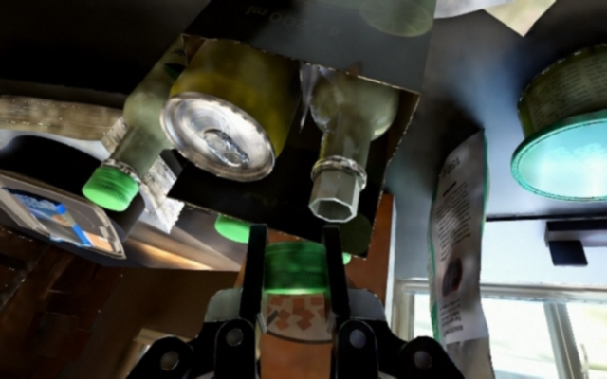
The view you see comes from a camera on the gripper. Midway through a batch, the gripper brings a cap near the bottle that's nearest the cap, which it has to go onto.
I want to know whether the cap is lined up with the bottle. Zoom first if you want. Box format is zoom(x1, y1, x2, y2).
zoom(210, 120, 400, 310)
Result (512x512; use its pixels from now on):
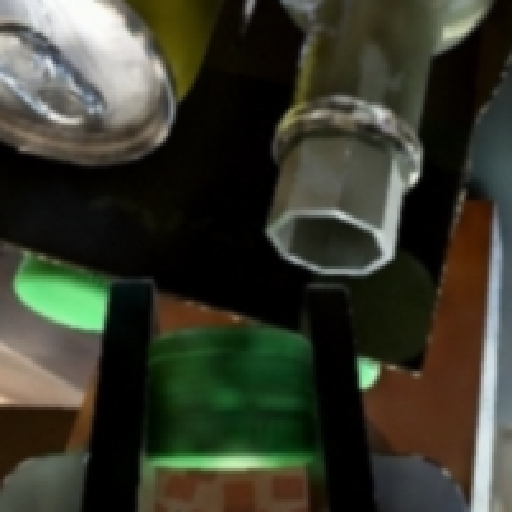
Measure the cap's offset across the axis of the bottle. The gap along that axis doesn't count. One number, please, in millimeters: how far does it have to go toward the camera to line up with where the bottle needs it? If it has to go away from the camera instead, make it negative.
+2.1 mm
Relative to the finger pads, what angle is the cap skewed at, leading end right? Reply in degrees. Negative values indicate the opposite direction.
0
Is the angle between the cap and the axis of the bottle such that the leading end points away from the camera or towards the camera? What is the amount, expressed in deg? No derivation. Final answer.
Towards, 10 deg
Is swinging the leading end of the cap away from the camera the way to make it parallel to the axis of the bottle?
Yes
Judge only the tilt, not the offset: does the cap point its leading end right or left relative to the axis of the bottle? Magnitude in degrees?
Left, 14 deg
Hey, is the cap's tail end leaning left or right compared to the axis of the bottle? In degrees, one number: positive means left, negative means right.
-14
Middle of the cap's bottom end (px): (229, 342)
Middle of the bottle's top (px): (328, 244)
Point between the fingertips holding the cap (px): (229, 313)
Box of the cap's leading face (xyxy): [144, 322, 314, 358]
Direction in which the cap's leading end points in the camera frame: [-0.01, -0.92, 0.39]
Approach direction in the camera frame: [0.22, -0.82, 0.53]
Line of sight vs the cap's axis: 78 deg
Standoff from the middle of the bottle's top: 19.0 mm
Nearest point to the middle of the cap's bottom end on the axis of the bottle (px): (306, 355)
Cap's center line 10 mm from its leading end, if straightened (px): (213, 406)
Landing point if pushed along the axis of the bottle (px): (257, 234)
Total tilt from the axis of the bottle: 17 deg
